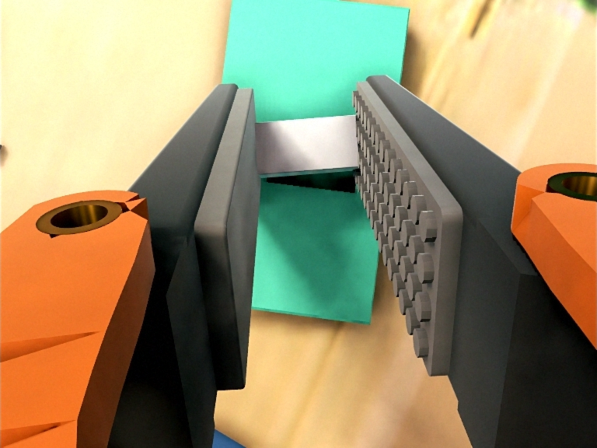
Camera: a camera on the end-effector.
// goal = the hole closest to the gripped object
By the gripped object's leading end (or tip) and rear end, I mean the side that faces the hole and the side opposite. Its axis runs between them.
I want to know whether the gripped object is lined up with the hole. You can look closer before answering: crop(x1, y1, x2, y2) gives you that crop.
crop(230, 60, 460, 290)
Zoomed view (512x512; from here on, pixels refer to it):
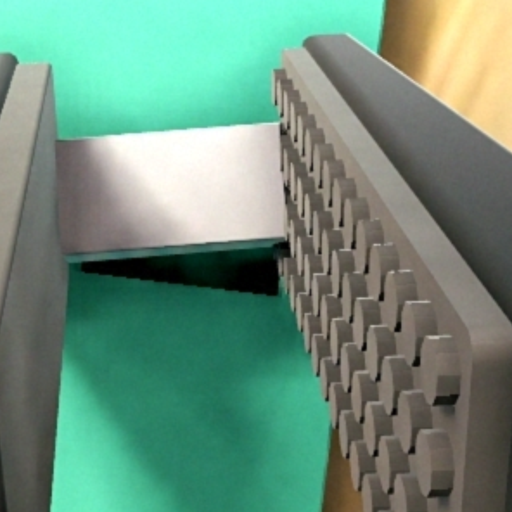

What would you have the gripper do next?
Swing the gripped object's rear end 3.2° to the left and 2.1° toward the top of the picture, pivoting on its leading end. Twist it 11.8° clockwise, as seen from its rear end. Shift the gripped object 1.7 mm to the right and 2.1 mm toward the bottom of the picture. Then push it straight in.

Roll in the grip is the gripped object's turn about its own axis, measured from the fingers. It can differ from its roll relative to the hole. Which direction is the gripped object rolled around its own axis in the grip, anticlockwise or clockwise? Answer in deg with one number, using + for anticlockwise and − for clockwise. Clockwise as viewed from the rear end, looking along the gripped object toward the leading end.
1.4

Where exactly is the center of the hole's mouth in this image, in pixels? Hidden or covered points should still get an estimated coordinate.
(183, 229)

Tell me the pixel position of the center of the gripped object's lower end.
(165, 202)

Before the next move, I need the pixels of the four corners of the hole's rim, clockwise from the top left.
(86, 162), (295, 187), (281, 296), (72, 271)

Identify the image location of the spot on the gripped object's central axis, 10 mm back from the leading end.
(169, 191)

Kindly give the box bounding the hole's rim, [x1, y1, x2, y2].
[72, 162, 295, 296]

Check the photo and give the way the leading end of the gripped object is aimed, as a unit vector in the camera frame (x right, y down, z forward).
[-0.02, -0.04, 1.00]

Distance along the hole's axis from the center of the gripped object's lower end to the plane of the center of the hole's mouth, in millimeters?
Hard to tell when looking along the axis: roughly 0 to 8 mm. A side view would help.

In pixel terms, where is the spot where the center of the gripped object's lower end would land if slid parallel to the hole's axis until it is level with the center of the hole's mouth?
(166, 208)

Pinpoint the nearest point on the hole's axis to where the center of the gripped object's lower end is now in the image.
(183, 224)
